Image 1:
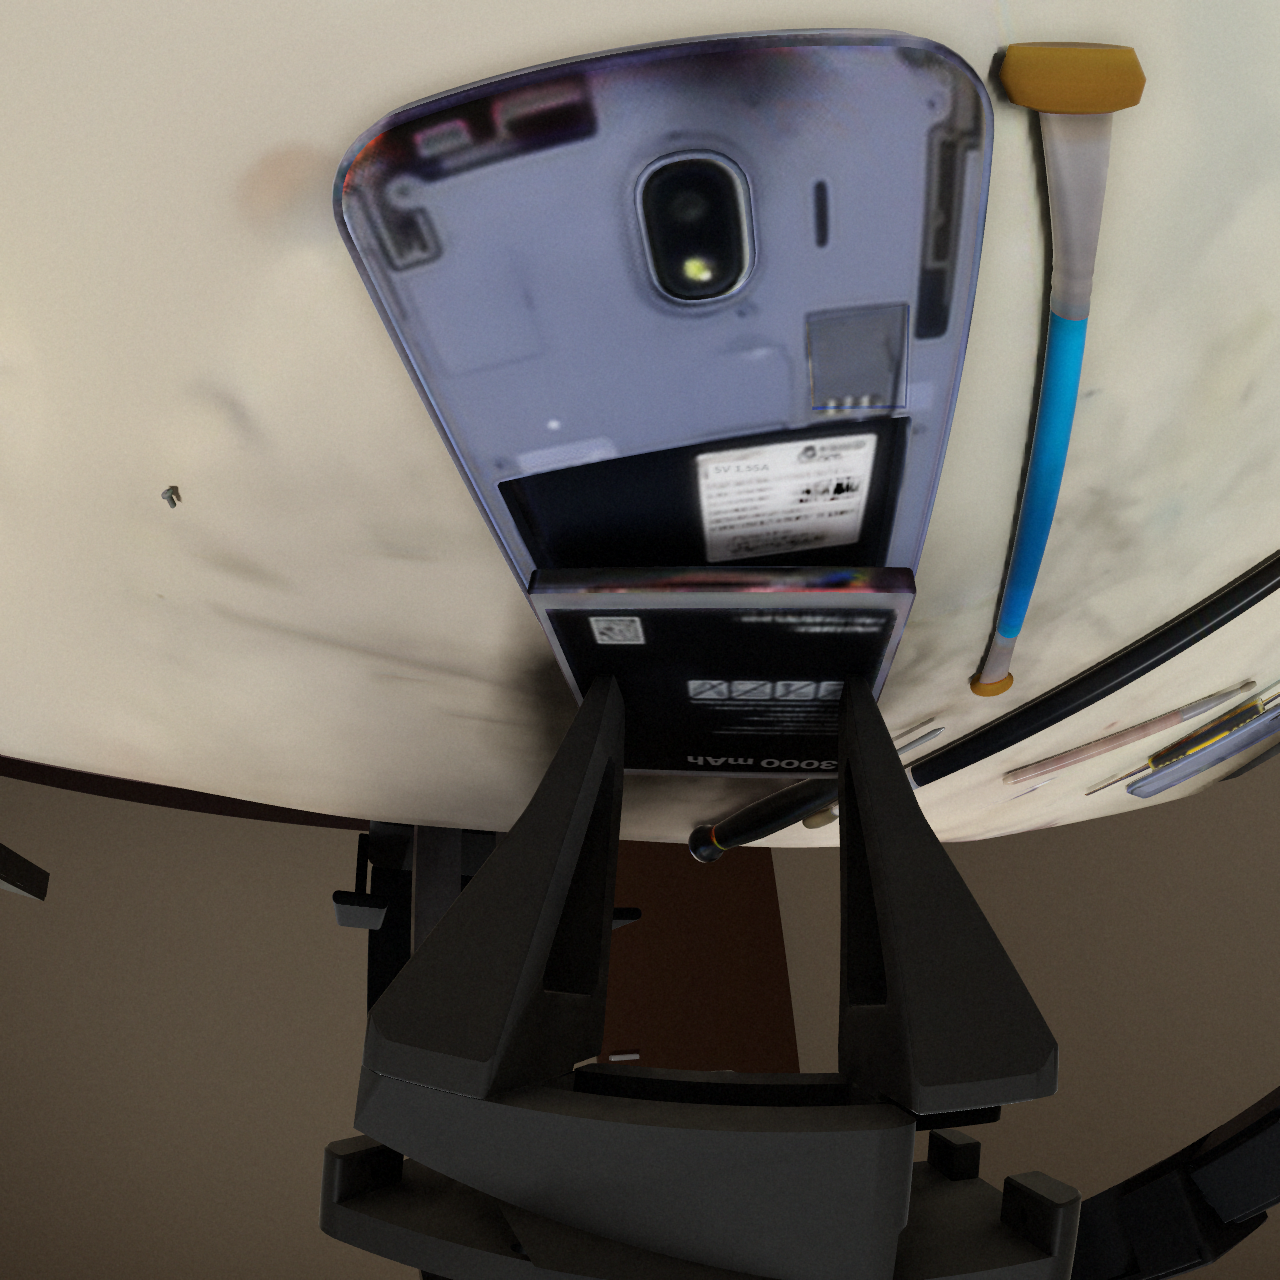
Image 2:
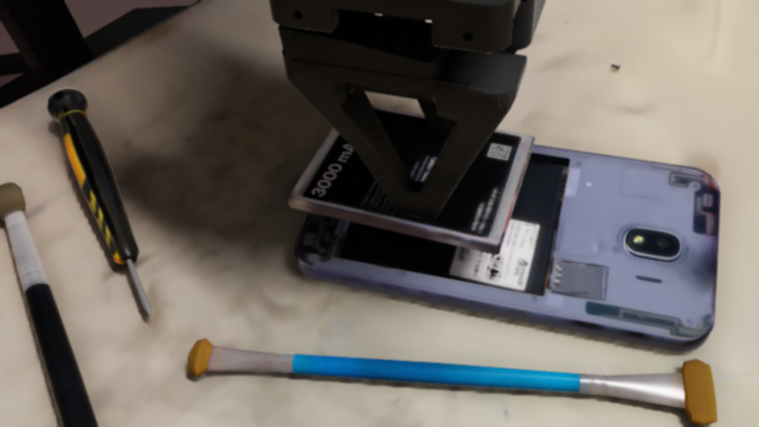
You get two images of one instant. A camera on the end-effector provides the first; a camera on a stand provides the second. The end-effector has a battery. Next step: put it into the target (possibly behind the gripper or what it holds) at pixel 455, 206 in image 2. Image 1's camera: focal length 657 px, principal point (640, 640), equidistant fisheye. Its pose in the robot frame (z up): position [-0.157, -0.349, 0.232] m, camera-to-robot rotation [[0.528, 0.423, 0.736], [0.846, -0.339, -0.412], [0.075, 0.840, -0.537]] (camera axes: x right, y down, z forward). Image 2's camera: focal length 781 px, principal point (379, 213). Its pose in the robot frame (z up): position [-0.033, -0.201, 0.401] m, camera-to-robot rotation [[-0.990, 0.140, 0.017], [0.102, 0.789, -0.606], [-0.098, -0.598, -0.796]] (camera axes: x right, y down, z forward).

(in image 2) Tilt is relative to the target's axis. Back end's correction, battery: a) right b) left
b

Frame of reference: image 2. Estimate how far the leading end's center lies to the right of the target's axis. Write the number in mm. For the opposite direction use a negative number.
-14.6

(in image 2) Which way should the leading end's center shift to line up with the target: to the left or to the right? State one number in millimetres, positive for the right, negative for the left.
14.6

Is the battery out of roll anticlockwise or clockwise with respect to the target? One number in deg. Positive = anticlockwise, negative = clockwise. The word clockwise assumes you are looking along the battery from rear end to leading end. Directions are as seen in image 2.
-2

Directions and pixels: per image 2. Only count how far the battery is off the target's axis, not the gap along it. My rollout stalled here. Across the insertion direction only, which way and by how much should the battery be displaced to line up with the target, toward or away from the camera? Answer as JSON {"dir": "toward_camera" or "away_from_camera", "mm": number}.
{"dir": "toward_camera", "mm": 7.1}

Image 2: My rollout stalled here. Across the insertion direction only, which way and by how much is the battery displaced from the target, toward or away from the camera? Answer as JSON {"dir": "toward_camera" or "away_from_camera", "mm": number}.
{"dir": "away_from_camera", "mm": 7.1}

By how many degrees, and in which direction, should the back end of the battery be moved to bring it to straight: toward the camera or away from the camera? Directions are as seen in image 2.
8°, toward the camera

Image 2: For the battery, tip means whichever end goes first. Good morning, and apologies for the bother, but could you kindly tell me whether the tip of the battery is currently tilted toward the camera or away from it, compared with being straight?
Toward

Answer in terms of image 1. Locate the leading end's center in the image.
(725, 687)

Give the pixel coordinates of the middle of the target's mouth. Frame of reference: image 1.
(725, 594)

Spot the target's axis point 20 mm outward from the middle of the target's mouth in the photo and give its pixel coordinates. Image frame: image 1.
(741, 683)

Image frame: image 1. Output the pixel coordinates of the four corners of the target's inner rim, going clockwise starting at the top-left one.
(493, 482), (915, 414), (864, 666), (604, 707)

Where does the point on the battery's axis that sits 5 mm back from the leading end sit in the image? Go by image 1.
(725, 708)

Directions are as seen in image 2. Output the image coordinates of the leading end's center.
(415, 175)

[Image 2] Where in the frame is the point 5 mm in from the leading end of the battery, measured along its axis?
(415, 165)

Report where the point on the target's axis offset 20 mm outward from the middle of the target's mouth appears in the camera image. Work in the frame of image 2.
(454, 173)

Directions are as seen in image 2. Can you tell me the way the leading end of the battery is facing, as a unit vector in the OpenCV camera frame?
[0.02, 0.71, 0.70]

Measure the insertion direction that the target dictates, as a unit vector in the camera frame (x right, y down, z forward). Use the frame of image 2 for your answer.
[0.10, 0.60, 0.80]

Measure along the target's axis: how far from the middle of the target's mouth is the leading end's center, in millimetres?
11.9 mm

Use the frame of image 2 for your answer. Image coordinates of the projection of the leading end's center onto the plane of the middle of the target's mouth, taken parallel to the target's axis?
(417, 194)

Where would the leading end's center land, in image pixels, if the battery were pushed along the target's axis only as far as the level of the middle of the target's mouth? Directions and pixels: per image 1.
(718, 639)

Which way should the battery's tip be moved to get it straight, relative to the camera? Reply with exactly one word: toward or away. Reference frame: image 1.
toward

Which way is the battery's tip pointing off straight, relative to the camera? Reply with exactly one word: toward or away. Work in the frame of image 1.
away
